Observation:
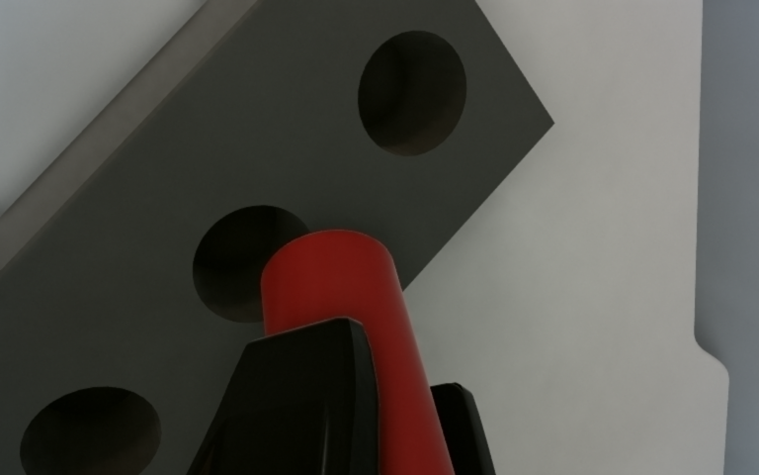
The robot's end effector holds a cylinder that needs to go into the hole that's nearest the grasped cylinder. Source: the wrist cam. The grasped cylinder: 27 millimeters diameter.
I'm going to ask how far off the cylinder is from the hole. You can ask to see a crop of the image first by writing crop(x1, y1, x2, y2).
crop(160, 40, 480, 360)
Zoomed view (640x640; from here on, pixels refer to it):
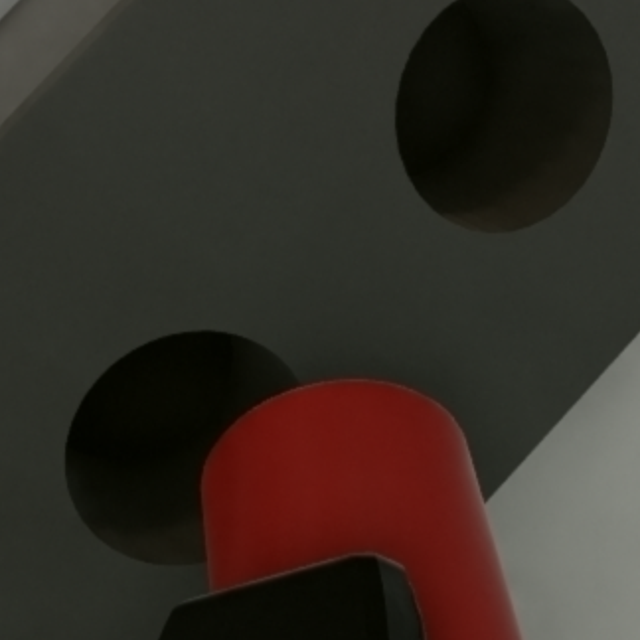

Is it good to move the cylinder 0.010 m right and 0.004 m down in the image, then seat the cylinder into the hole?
No. That move goes the wrong way. Tilt the cylinder's back end 12° right and 24° up in the image, pivoting on its leading end. Move the cylinder 0.010 m left and 0.004 m down in the image. Then slide it straight in.

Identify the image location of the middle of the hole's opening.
[194, 451]

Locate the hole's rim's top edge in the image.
[184, 331]

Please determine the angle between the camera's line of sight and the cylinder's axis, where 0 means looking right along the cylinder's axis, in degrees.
50°

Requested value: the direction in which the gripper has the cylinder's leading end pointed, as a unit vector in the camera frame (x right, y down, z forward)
[-0.20, -0.71, 0.67]

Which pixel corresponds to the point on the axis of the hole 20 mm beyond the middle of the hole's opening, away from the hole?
[249, 527]

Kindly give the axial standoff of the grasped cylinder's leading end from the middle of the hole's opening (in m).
0.018 m

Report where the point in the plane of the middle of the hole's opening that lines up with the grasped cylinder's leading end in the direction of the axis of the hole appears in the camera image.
[277, 406]

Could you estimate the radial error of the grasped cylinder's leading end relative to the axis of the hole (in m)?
0.011 m
